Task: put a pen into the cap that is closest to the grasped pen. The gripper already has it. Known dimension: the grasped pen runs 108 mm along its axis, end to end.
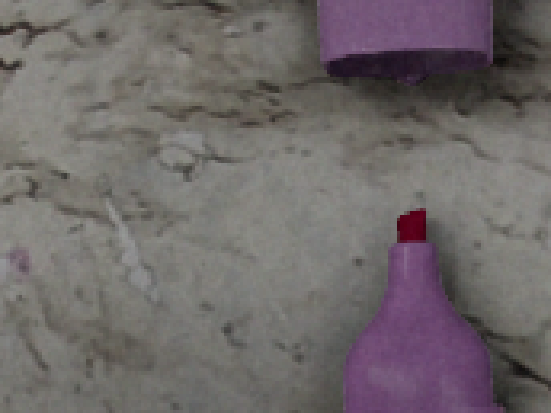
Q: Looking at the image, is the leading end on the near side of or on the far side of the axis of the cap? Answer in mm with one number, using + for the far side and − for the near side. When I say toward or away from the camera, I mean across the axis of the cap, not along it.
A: 6
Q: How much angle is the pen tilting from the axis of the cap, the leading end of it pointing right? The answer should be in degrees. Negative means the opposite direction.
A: 0
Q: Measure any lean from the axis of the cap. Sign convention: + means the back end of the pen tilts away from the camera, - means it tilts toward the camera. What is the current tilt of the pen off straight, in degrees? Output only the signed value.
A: -7
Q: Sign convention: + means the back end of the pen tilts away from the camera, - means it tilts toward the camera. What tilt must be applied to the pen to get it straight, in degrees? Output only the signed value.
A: +7
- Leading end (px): (411, 208)
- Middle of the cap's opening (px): (407, 63)
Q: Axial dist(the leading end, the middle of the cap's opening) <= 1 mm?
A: No
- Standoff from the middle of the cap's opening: 21 mm
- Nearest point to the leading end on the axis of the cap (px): (412, 204)
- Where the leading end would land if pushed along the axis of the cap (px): (406, 74)
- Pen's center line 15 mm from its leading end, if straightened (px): (415, 307)
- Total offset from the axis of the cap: 6 mm
